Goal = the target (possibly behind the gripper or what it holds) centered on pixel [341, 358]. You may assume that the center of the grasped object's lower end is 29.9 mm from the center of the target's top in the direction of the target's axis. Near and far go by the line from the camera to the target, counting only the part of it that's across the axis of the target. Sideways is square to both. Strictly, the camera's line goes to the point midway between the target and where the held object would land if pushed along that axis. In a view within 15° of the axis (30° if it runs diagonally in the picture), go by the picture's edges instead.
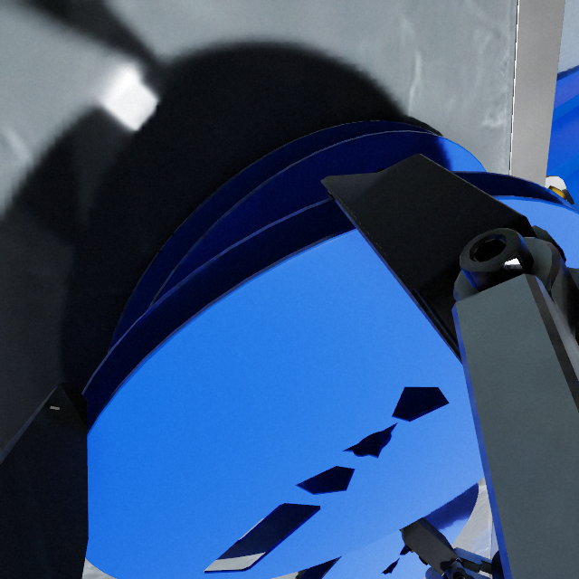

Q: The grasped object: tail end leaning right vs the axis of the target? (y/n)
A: no
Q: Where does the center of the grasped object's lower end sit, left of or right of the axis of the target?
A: left
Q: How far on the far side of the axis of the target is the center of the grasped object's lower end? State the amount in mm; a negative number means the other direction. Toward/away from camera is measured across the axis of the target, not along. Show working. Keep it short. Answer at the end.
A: Leading end at (356, 414), target at (341, 358)
Gap along the axis ≈ 29.9 mm
Pushed straight on, it lands at (304, 359)
Its miss has a component of 25.1 px closer to the camera
Scale that way ≈ 1.49 px/mm
Offset = 25.1 / 1.49 = 16.8 mm
Answer: -16.8
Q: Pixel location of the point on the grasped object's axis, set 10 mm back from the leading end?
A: (370, 439)
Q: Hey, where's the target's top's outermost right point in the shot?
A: (499, 199)
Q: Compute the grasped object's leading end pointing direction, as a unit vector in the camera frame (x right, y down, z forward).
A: [-0.36, -0.64, 0.68]
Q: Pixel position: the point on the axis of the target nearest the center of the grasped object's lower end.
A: (393, 408)
